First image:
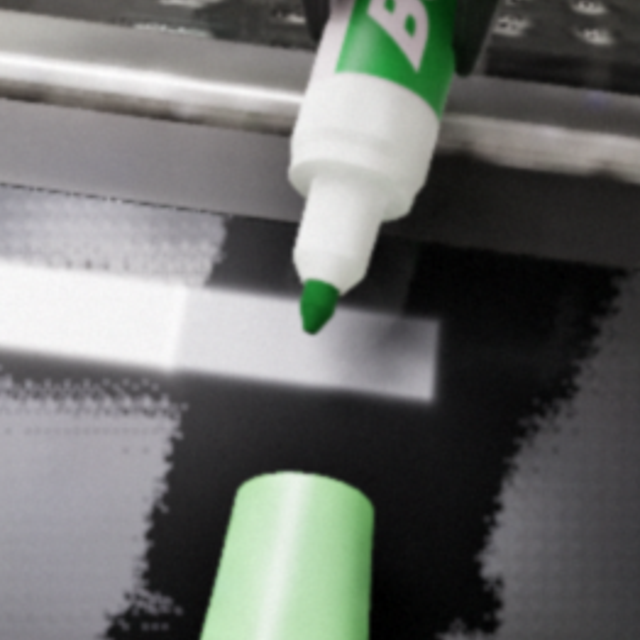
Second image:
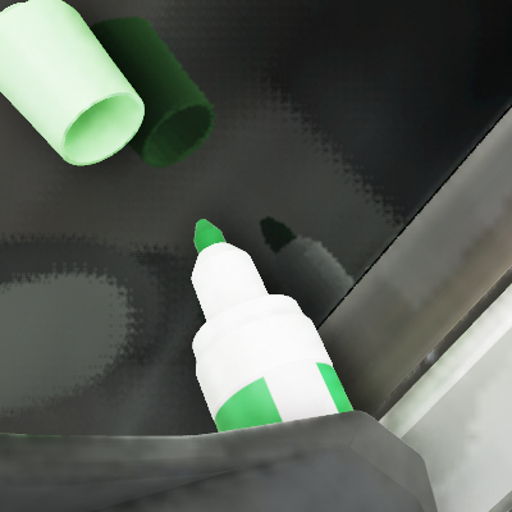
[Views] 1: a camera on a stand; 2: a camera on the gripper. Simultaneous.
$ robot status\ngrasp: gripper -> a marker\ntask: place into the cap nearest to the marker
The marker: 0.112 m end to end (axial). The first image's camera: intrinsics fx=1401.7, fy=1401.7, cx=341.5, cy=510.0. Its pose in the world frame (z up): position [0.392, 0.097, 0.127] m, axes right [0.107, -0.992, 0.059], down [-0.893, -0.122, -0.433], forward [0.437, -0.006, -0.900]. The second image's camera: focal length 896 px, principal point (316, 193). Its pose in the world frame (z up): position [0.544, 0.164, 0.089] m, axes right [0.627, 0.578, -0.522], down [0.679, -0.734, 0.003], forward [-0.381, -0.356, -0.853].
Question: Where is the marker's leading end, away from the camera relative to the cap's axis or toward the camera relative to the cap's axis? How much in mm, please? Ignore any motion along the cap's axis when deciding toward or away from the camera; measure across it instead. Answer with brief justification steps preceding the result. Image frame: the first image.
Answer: The first image: leading end at (309, 332), cap at (304, 505)
The second image: leading end at (201, 221), cap at (103, 129)
Let g be the gap along the axis, d the offset away from the first image's camera, and s the offset to the right in the first image
s ≈ -2.2 mm
In the first image it looks 20.9 mm out along the axis: 0.9 g - 0.44 d = 20.9
In the second image it looks 19.7 mm out along the axis: 0.83 g + 0.47 d + 0.3 s = 19.7
Solving: g = 23.8 mm, d = 1.2 mm
Final answer: away, 1.2 mm

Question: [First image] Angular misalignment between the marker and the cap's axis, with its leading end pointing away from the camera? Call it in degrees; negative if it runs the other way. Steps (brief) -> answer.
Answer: Leading end at (309, 332)
30 mm back along its center line: (371, 113)
If it were straight, that would be at (336, 141)
The difference has a component of 40.2 px toward the camera
At about 5.32 px/mm, that's 40.2 / 5.32 = 7.6 mm
Its rear end leans asin(7.6 / 30) = 15° that way, so its leading end points away from the camera
Final answer: 15

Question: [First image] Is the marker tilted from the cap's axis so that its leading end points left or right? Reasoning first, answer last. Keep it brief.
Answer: Leading end at (309, 332)
30 mm back along its center line: (371, 113)
If it were straight, that would be at (336, 141)
The difference has a component of 30.5 px right
At about 7.78 px/mm, that's 30.5 / 7.78 = 3.9 mm
Its rear end leans asin(3.9 / 30) = 7° that way, so its leading end points left
Final answer: left
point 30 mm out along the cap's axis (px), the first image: (333, 288)
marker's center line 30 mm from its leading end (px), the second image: (275, 395)
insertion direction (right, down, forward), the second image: [-0.63, -0.68, 0.38]
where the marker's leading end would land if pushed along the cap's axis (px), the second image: (115, 119)
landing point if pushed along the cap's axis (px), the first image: (285, 507)

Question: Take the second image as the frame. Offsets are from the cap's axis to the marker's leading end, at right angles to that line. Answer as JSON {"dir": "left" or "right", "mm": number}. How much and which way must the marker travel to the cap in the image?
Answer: {"dir": "left", "mm": 2.5}

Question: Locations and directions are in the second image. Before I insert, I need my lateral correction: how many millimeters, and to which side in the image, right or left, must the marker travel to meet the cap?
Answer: 2.5 mm, left
